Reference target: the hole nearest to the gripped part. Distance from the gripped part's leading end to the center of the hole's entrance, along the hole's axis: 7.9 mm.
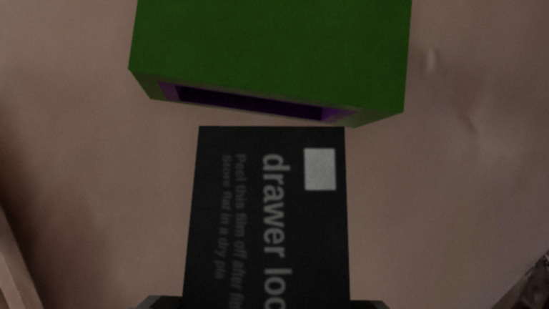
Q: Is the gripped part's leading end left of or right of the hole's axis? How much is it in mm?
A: 6.6 mm right
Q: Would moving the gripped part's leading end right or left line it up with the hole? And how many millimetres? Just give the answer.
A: 6.6 mm left
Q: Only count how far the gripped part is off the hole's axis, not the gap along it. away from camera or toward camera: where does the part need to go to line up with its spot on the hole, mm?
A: toward camera, 3.5 mm
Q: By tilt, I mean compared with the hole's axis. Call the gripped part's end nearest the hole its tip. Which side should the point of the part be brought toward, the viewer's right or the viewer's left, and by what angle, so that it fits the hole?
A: The viewer's right, 5°
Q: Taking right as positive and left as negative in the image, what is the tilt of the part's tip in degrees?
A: -5°
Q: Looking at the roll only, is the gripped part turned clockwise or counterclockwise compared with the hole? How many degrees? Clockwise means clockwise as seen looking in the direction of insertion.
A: 10 degrees counterclockwise
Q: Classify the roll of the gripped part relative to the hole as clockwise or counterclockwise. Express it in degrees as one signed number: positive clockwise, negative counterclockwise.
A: -10
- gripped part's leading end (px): (271, 128)
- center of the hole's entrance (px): (257, 105)
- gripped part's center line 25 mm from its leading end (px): (270, 191)
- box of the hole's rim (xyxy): [174, 85, 342, 120]
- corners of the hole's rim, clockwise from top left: (174, 85), (342, 110), (321, 120), (179, 100)
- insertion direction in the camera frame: [0.10, -0.99, 0.08]
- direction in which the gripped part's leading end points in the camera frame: [0.02, -1.00, 0.09]
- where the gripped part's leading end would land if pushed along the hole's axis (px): (273, 109)
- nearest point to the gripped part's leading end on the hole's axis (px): (255, 125)
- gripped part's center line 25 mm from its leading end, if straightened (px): (265, 191)
